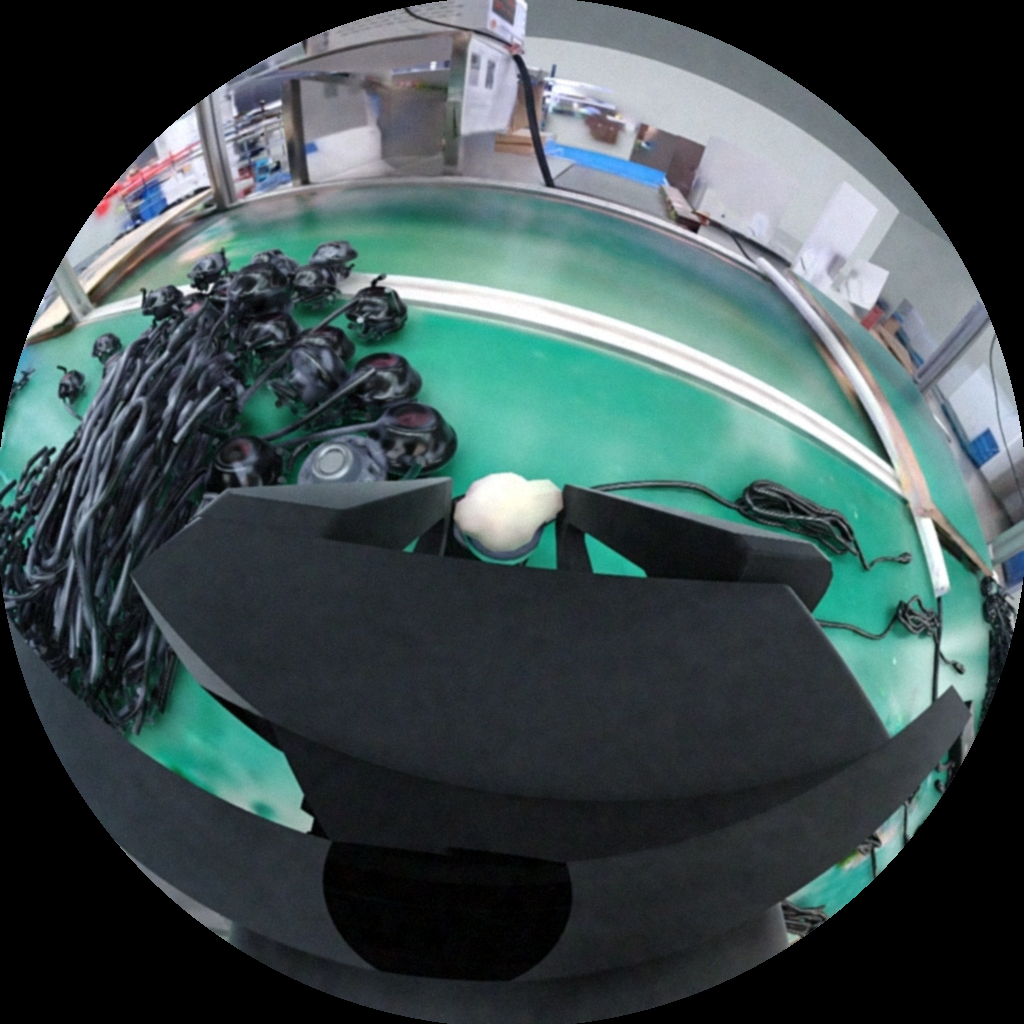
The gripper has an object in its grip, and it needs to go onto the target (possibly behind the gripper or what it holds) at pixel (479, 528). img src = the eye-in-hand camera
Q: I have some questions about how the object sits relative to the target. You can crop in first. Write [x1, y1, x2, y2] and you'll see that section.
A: [400, 430, 580, 610]
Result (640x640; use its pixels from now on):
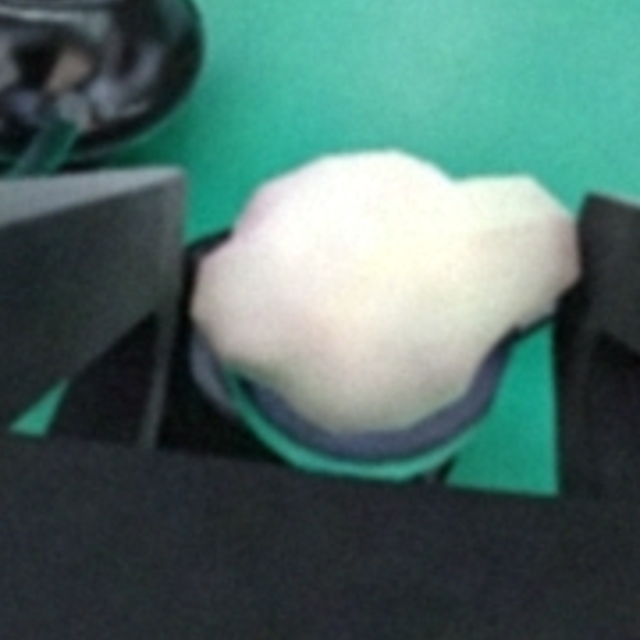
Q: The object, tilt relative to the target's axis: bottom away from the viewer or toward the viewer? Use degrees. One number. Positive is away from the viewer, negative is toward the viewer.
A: 1
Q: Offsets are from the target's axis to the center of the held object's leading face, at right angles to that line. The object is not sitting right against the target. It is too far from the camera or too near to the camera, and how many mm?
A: Too near to the camera, by 4.0 mm.
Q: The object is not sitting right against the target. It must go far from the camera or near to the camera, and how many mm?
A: Far from the camera, by 4.0 mm.
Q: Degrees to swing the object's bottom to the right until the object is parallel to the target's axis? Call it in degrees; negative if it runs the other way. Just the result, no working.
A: 0
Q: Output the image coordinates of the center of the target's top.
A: (281, 348)
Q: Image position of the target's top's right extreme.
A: (375, 363)
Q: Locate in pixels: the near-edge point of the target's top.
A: (267, 437)
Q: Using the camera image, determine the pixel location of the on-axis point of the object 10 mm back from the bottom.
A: (375, 298)
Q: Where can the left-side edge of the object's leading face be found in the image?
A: (223, 322)
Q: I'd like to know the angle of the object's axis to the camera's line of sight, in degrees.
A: 23
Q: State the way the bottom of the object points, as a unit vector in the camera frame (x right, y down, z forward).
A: [-0.11, 0.41, 0.90]
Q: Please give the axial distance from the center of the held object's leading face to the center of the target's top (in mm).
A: 13.4
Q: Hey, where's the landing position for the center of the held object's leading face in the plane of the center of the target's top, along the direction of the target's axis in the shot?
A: (351, 398)
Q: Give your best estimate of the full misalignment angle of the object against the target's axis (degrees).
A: 1
